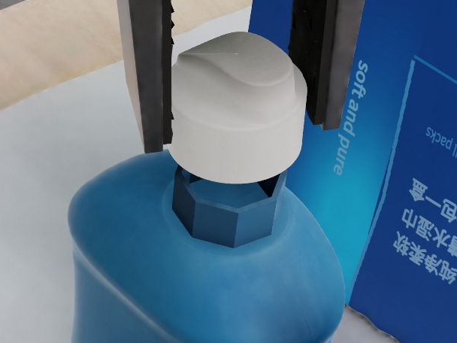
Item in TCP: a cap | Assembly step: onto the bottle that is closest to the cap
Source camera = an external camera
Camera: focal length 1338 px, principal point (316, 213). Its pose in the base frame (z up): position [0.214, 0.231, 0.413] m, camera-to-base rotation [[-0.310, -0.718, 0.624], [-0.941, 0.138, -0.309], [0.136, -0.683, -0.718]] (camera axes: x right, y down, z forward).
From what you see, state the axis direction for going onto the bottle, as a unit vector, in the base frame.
[0.00, 0.00, -1.00]

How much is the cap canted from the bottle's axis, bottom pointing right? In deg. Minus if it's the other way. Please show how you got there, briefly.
Bottom at (234, 139)
20 mm back along its center line: (236, 69)
If it were straight, that would be at (242, 74)
The difference has a component of 7.2 px left
At about 4.5 px/mm, that's 7.2 / 4.5 = 1.6 mm
Its upper end leans asin(1.6 / 20) = 5° that way, so its bottom points right
Answer: +5

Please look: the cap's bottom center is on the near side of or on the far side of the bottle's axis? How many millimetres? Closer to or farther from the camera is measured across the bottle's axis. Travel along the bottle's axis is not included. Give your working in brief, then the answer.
Bottom at (234, 139), bottle at (231, 171)
Gap along the axis ≈ 7.8 mm
Pushed straight on, it lands at (231, 163)
Its miss has a component of 8.3 px to the far side
Scale that way ≈ 2.97 px/mm
Offset = 8.3 / 2.97 = 2.8 mm
Answer: far side, 2.8 mm

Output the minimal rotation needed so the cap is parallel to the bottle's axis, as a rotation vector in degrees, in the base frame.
[3, -5, 0]

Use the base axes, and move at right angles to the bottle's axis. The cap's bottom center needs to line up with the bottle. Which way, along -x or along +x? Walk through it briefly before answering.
Move right ≈ 0.3 mm, along [-0.36, -0.93, 0.00]
Move to the far side ≈ -2.8 mm, along [0.93, -0.36, 0.00]
x: 0.3 × -0.36 + -2.8 × 0.93 = -2.7 mm
Answer: -x

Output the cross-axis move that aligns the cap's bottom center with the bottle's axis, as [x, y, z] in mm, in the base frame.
[-2.7, 0.7, 0.0]

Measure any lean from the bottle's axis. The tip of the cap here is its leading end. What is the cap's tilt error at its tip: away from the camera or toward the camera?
The tip is off by 4° toward the camera.

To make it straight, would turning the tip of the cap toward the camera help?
No

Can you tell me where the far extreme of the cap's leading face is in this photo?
(240, 98)

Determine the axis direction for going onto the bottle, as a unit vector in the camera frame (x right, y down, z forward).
[-0.14, 0.68, 0.72]

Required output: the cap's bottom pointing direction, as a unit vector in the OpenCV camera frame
[-0.06, 0.74, 0.67]

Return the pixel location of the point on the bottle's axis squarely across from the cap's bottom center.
(234, 147)
